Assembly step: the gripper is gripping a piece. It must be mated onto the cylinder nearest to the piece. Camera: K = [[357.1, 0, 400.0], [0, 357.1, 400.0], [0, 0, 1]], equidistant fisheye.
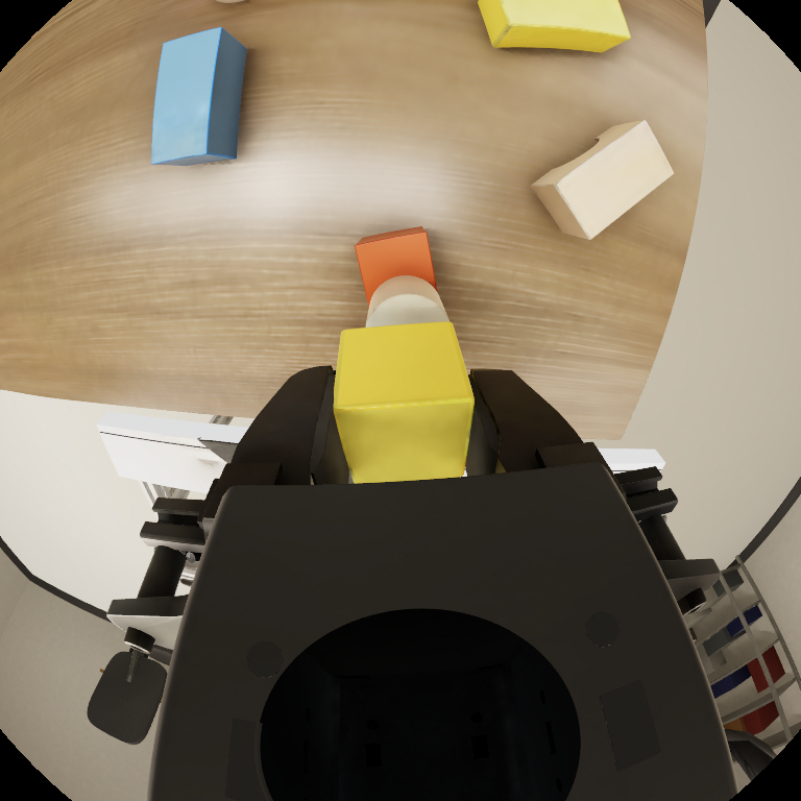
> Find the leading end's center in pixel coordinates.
(399, 366)
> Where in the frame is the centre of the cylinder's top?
(408, 336)
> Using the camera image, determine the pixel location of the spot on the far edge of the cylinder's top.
(410, 375)
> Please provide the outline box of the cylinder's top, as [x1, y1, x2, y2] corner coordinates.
[364, 294, 451, 375]
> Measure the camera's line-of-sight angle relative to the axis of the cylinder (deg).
22°
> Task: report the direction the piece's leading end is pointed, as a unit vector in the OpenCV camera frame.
[-0.05, -0.71, 0.71]
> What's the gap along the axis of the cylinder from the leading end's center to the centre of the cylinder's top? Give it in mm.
21.6 mm
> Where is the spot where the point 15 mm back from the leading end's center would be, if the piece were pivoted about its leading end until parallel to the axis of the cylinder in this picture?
(400, 393)
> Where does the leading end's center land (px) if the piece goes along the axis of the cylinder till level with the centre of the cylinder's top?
(399, 338)
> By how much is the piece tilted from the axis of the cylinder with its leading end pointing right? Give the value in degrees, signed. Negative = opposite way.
-1
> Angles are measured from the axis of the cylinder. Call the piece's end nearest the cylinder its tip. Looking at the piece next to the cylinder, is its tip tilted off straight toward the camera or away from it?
Its tip is tilted off toward the camera.
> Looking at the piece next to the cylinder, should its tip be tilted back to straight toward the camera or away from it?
Its tip should be tilted back away from the camera.
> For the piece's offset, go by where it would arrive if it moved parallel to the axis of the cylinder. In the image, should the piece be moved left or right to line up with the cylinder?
Right
